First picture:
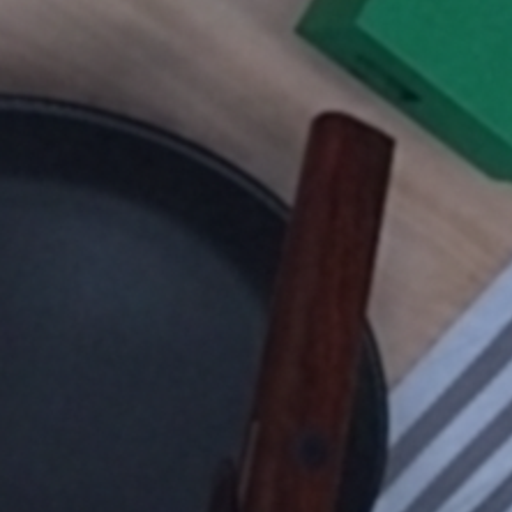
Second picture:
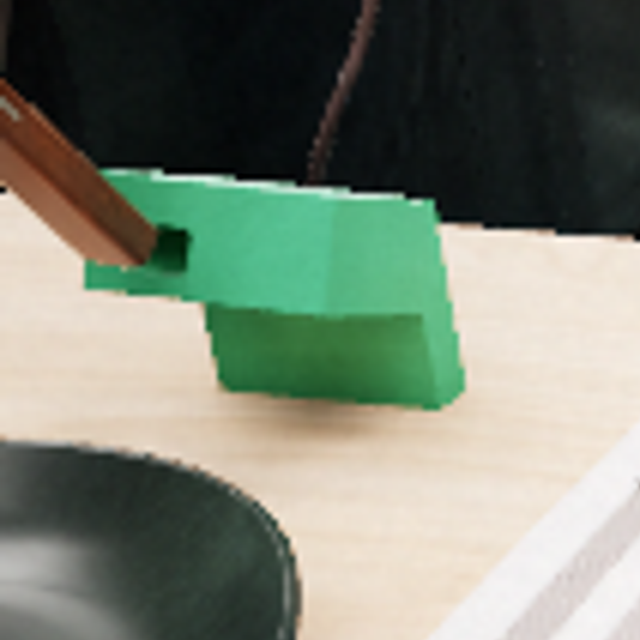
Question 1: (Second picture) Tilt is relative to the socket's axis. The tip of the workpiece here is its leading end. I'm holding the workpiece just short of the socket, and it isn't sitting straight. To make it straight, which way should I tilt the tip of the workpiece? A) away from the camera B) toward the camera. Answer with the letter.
B

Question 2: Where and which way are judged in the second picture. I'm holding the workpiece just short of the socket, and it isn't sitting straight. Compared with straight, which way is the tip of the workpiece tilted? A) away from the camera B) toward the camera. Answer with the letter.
A

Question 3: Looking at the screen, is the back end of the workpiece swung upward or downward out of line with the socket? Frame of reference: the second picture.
upward

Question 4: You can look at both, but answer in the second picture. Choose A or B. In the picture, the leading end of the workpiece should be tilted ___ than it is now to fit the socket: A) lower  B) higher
B
